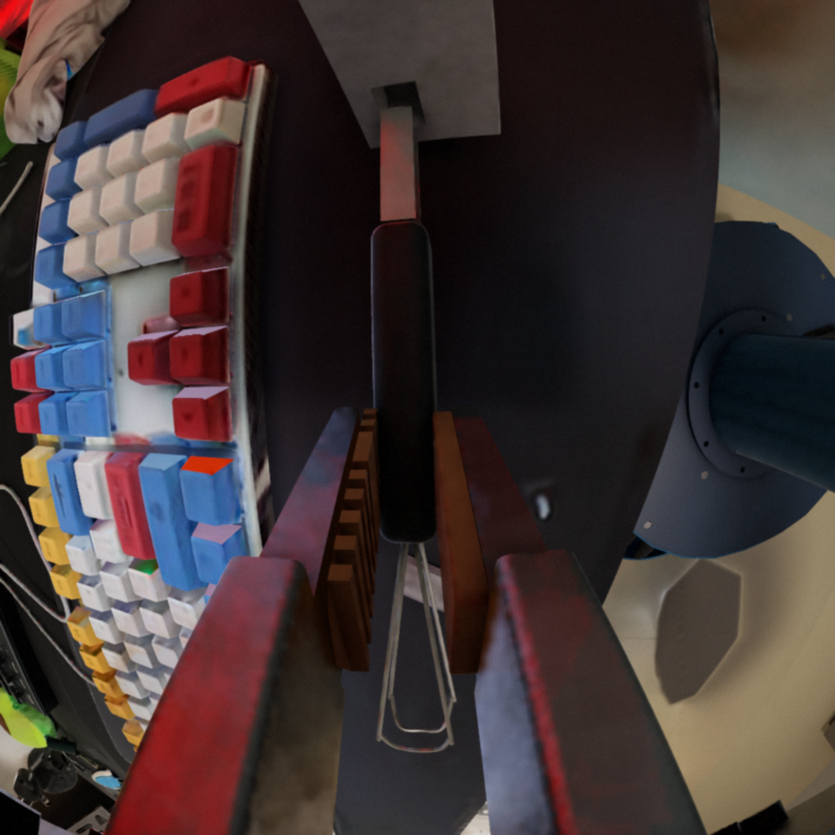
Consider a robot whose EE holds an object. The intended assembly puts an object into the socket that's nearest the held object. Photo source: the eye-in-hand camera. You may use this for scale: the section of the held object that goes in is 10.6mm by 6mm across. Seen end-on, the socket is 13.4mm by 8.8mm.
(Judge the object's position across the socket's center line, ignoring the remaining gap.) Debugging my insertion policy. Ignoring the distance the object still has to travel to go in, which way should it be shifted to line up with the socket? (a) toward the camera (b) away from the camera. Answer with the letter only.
a
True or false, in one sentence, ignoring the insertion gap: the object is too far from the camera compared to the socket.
True, it is too far from the camera.
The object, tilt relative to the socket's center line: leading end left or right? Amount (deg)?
left, 1.2 degrees
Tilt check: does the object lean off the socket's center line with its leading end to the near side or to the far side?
near side
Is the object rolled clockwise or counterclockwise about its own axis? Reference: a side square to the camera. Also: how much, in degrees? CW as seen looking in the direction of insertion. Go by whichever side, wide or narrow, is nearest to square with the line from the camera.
counterclockwise, 7.6 degrees
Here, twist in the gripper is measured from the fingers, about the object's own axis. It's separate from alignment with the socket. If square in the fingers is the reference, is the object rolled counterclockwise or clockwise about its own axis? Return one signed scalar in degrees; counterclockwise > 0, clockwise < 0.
6.7
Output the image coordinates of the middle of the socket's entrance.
(399, 107)
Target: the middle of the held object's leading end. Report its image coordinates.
(399, 121)
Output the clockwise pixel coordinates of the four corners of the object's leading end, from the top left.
(380, 107), (411, 104), (417, 134), (389, 137)
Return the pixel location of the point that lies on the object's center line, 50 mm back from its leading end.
(405, 357)
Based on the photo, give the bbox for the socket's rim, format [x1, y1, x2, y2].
[369, 80, 426, 131]
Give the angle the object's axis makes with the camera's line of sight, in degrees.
50.6 degrees
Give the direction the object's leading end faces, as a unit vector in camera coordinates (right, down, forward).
[-0.03, -1.00, -0.03]
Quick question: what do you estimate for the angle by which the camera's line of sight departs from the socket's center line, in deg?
42.3 degrees
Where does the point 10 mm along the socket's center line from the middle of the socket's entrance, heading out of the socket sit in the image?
(399, 140)
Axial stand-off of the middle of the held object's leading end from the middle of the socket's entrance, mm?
2.3 mm
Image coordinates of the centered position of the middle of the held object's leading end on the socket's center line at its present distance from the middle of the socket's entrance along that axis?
(399, 114)
